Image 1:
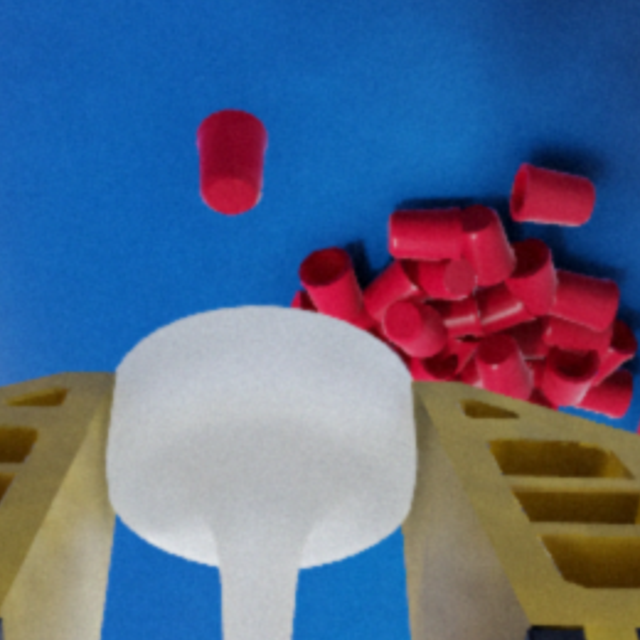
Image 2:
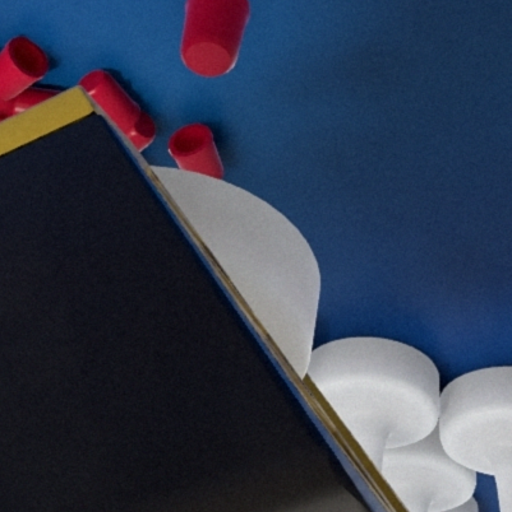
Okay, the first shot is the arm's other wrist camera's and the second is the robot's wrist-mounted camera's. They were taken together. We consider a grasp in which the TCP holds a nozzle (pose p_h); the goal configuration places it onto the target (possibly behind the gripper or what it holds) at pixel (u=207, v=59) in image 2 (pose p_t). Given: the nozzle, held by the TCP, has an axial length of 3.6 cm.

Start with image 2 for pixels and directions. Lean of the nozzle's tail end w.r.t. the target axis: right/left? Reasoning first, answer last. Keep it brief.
Leading end at (174, 265)
10 mm back along its center line: (154, 340)
If it were straight, that would be at (159, 341)
The difference has a component of 4.4 px left
At about 9.65 px/mm, that's 4.4 / 9.65 = 0.5 mm
Its tail end leans asin(0.5 / 10) = 3° that way, so its leading end points right
Answer: left

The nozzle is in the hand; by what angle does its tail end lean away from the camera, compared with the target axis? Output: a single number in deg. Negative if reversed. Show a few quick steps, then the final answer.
Leading end at (174, 265)
10 mm back along its center line: (154, 340)
If it were straight, that would be at (159, 341)
The difference has a component of 0.7 px away from the camera
At about 5.28 px/mm, that's 0.7 / 5.28 = 0.1 mm
Its tail end leans asin(0.1 / 10) = 1° that way, so its leading end points toward the camera
Answer: 1

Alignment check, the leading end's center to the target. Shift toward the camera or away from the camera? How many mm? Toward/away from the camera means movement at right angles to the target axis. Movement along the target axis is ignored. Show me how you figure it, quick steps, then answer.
Image 2: leading end at (174, 265), target at (207, 59)
Image 1: leading end at (263, 404), target at (230, 196)
Let g be the gap along the axis, d the offset away from image 2's camera, and s the offset to the right in image 2
s ≈ 0.7 mm
In image 2 it looks 22.7 mm out along the axis: 0.67 g + 0.74 d = 22.7
In image 1 it looks 4.0 mm across the axis (right is positive): 0.81 d + 0.58 s = 4.0
Solving: g = 29.0 mm, d = 4.4 mm
Answer: toward, 4.4 mm

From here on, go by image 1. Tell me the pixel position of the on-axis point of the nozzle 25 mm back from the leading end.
(257, 615)

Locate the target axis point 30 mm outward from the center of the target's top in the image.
(225, 397)

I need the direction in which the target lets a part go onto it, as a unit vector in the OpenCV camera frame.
[-0.02, -0.75, 0.66]

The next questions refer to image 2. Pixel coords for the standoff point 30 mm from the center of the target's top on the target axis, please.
(170, 245)

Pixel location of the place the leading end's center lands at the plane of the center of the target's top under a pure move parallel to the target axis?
(208, 86)

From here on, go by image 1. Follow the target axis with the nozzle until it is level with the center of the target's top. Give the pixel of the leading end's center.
(265, 210)

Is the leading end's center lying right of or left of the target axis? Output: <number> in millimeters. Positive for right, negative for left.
4.0

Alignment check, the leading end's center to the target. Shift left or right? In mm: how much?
left, 4.0 mm
